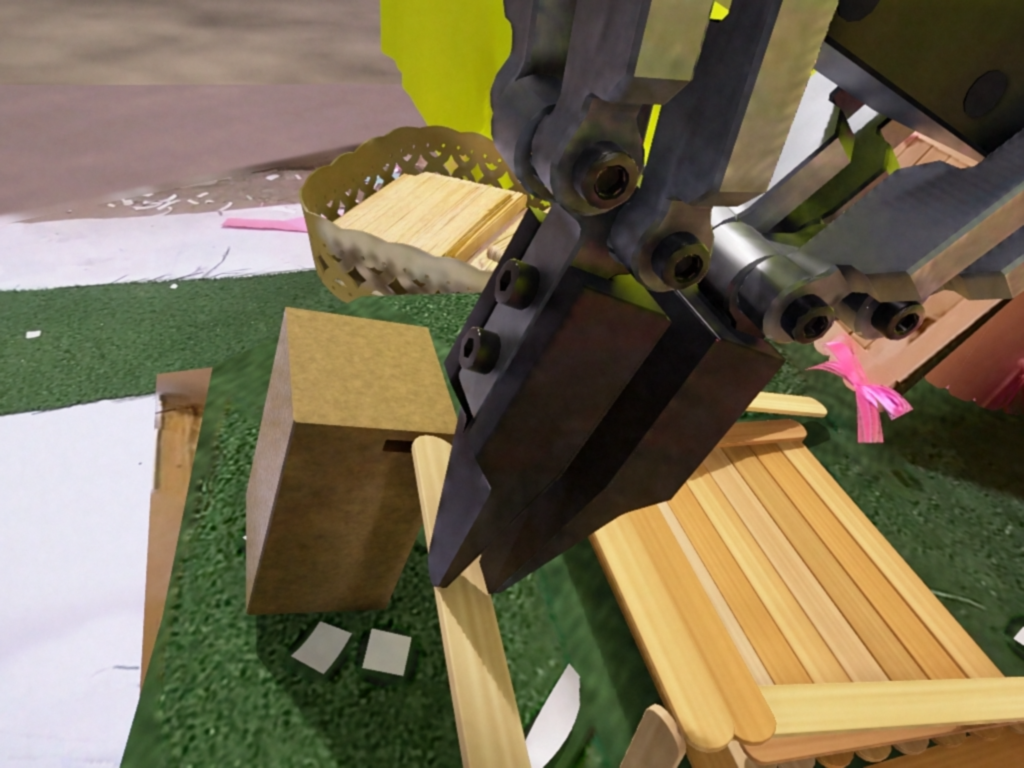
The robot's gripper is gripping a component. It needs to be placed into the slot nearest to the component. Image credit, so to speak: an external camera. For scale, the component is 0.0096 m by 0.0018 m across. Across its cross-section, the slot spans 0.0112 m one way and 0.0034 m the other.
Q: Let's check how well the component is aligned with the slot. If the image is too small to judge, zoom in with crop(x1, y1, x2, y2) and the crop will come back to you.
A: crop(350, 390, 520, 560)
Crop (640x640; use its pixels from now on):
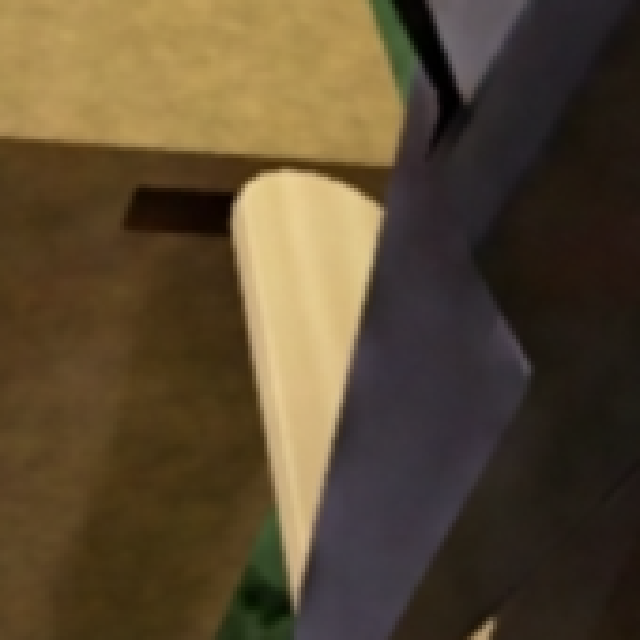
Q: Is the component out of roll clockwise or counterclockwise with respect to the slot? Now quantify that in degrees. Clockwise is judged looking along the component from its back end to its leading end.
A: 9 degrees clockwise
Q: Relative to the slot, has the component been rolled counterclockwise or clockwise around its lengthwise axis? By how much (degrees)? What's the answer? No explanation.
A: 9 degrees clockwise
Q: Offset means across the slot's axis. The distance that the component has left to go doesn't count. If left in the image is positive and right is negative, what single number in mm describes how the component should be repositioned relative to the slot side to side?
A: +4.8 mm
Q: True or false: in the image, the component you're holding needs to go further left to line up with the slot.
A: True
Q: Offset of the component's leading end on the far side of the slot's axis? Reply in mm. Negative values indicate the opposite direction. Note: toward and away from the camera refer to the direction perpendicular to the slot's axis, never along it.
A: -2.6
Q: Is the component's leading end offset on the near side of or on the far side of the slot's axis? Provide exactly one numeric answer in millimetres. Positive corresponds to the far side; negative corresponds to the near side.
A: -2.6
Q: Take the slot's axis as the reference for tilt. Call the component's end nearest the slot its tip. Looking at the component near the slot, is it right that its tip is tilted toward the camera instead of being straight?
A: No
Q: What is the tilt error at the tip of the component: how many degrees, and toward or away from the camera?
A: 4° away from the camera
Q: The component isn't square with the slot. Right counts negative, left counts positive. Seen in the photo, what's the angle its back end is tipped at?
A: 3°
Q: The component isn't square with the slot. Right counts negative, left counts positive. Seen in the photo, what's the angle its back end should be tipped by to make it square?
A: -3°
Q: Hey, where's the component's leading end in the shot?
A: (310, 184)
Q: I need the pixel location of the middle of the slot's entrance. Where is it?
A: (226, 214)
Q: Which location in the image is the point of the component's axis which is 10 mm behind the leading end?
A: (335, 314)
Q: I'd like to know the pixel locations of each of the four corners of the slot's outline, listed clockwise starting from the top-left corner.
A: (135, 185), (330, 199), (313, 242), (119, 230)
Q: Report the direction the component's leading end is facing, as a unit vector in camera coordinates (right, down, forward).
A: [-0.22, -0.61, 0.76]
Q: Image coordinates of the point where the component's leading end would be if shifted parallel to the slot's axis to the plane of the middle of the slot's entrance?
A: (303, 160)
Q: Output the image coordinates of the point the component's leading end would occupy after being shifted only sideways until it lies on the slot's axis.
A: (232, 239)
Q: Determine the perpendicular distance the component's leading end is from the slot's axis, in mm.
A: 5.5
